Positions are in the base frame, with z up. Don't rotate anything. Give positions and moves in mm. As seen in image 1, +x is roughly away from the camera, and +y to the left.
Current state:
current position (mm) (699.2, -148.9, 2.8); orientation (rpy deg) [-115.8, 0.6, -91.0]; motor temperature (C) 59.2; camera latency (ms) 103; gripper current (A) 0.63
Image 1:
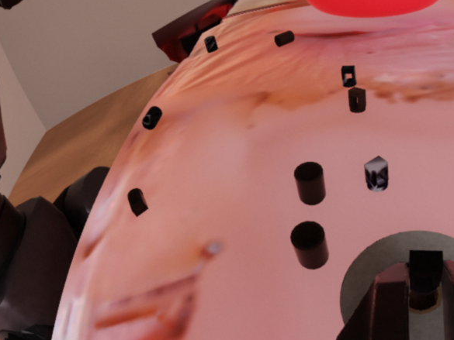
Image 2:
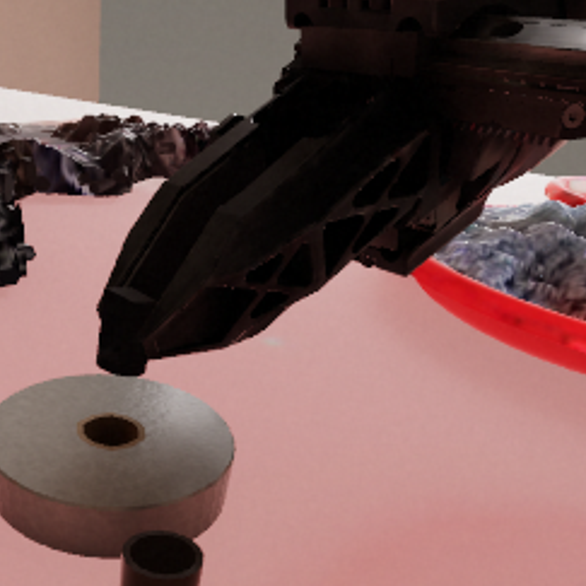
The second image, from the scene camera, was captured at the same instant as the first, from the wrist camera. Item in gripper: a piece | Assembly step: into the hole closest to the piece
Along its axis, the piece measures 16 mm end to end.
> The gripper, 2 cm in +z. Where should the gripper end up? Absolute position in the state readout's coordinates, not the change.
(699.2, -148.9, 22.8)
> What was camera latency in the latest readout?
103 ms
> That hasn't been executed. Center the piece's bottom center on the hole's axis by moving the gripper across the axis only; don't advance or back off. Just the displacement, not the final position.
(2.3, 0.2, 0.0)
